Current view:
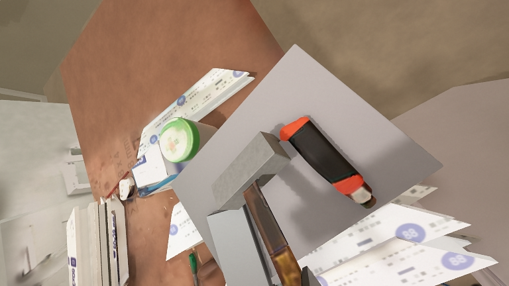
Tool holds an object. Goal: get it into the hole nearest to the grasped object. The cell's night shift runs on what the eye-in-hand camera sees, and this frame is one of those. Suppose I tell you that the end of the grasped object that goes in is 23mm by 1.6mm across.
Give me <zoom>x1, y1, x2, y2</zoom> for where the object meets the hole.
<zoom>190, 140, 330, 280</zoom>
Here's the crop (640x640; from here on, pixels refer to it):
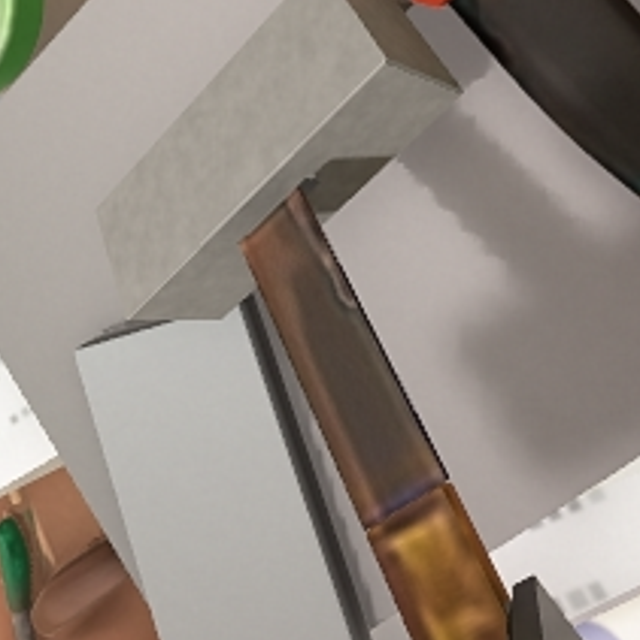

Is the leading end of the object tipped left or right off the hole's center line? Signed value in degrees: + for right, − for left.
-0.7

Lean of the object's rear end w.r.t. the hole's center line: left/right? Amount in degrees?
Right, 0.7°

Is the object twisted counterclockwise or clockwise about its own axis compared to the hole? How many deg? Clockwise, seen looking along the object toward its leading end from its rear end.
Counterclockwise, 5.1°

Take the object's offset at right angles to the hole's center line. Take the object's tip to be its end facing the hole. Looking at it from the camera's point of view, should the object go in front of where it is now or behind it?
behind

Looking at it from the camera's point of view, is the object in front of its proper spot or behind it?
front

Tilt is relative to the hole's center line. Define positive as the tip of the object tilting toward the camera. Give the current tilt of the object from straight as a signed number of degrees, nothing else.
5.7

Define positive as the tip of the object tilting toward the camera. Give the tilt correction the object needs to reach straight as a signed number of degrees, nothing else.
-5.7

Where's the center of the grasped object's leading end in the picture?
(269,215)

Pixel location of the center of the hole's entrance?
(278,213)

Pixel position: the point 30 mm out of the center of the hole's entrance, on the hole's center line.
(329,322)

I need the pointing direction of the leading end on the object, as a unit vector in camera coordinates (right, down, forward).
[-0.42, -0.71, 0.57]

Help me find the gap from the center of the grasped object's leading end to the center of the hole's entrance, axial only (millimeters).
6.9 mm

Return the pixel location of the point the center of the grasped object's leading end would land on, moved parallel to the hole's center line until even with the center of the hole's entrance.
(258,191)

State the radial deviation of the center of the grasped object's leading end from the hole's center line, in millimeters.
14.5 mm
